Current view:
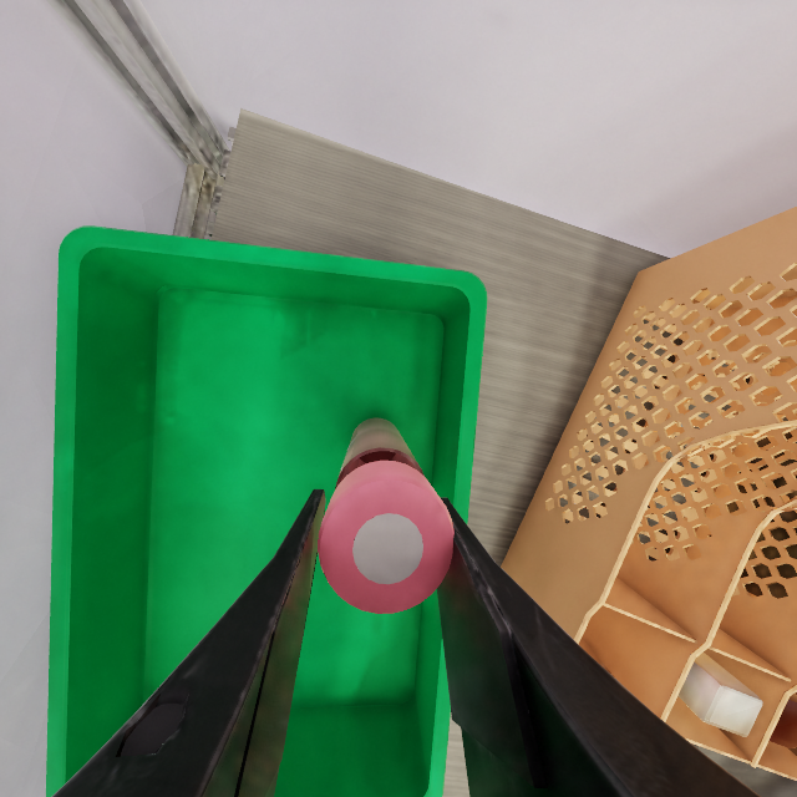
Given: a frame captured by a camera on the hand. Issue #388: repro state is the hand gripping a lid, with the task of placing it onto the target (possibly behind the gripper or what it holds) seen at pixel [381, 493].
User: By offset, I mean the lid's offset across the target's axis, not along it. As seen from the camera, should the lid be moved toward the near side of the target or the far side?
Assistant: near
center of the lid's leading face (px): (384, 516)
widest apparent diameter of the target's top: 94 px
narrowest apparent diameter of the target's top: 89 px
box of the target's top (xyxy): [335, 447, 427, 538]
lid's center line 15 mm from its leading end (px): (386, 533)
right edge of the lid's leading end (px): (439, 508)
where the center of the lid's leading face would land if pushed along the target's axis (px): (382, 500)
